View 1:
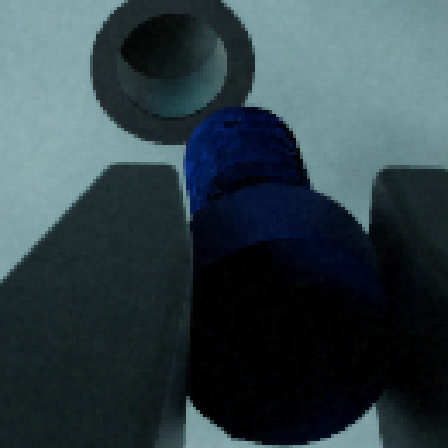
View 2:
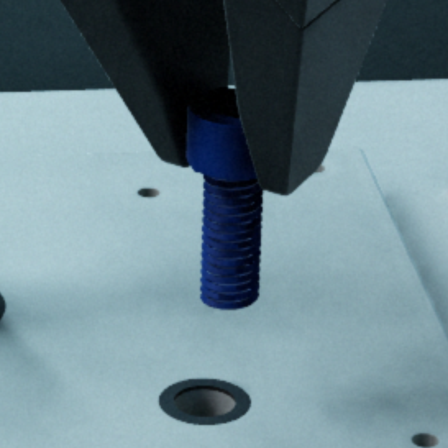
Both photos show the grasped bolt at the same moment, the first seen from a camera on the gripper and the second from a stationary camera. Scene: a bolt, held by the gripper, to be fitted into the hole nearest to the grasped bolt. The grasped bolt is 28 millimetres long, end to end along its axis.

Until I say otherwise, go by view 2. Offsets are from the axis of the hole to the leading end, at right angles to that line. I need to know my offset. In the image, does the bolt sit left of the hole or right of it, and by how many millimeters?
Right of it, 3.0 mm
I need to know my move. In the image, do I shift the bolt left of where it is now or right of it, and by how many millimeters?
Left of it, 3.0 mm
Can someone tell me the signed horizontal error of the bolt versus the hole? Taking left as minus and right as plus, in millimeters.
+3.0 mm
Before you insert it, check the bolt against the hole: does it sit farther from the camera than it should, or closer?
Closer
